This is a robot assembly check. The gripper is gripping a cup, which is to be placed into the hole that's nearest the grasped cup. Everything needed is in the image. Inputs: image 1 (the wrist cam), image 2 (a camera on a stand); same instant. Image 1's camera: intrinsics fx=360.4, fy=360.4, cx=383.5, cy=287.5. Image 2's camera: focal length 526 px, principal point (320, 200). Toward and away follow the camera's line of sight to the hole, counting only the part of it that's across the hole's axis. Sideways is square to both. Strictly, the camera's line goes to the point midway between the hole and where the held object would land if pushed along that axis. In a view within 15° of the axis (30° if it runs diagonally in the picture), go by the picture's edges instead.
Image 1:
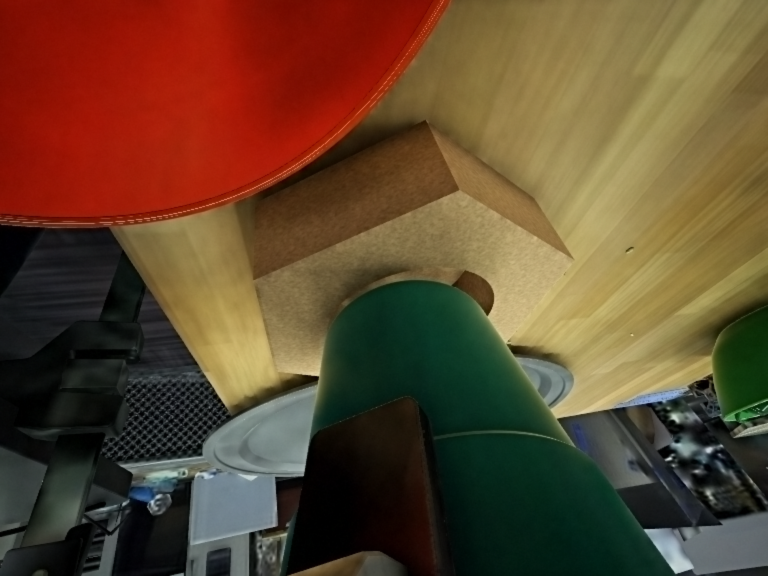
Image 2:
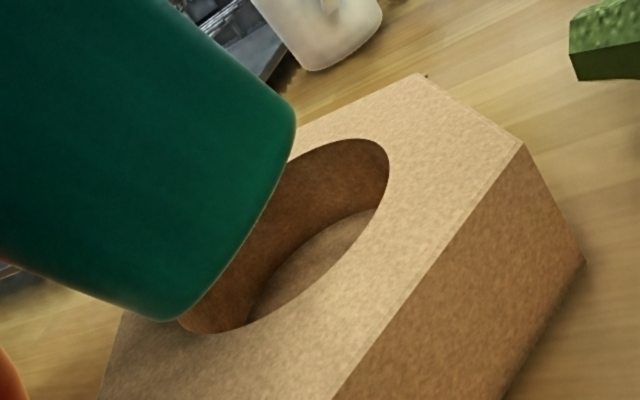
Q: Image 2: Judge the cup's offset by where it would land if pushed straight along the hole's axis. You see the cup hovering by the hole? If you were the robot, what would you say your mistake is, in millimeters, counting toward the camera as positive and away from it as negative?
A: +1.2 mm

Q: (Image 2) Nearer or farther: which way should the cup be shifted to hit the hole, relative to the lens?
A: Farther

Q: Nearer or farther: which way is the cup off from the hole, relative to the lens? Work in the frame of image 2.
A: Nearer

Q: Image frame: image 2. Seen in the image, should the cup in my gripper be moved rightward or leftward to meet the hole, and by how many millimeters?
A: Rightward, 6.4 mm

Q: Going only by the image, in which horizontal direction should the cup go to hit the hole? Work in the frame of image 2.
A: Rightward

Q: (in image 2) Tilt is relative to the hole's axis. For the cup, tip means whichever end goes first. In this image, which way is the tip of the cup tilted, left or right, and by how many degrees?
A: Right, 16.6 degrees

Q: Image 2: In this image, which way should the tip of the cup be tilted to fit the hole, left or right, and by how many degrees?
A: Left, 16.6 degrees
